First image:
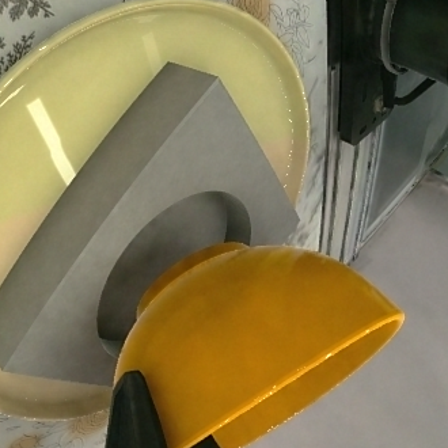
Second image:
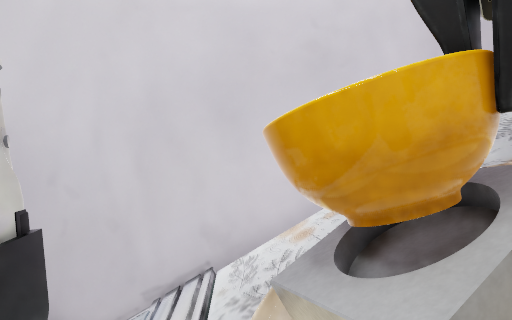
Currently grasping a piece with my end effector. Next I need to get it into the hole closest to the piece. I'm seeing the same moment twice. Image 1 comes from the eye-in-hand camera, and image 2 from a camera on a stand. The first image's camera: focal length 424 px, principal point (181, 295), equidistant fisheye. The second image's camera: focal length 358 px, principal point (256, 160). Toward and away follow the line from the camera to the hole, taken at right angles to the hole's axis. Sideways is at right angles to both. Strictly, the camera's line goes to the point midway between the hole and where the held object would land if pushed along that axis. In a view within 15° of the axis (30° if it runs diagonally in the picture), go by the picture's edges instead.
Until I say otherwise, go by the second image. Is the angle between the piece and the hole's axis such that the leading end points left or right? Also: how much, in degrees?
Left, 11°
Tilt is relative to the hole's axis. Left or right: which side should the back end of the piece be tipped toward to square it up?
Left
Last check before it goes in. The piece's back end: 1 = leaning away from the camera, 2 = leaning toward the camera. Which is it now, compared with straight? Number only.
1
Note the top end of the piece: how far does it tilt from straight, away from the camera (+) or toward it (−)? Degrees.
12°
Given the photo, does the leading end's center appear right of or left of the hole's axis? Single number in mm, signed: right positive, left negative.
1
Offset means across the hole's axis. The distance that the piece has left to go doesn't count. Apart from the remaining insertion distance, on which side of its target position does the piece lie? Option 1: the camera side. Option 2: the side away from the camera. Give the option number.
1
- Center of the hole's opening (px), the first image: (182, 283)
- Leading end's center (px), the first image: (196, 289)
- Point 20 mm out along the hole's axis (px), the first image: (215, 310)
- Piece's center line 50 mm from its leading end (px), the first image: (265, 395)
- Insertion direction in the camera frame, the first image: [-0.65, -0.55, 0.52]
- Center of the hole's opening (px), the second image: (407, 225)
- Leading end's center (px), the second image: (402, 211)
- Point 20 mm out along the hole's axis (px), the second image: (389, 192)
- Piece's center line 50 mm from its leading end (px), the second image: (372, 115)
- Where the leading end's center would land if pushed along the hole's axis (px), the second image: (411, 228)
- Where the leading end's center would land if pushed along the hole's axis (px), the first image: (180, 275)
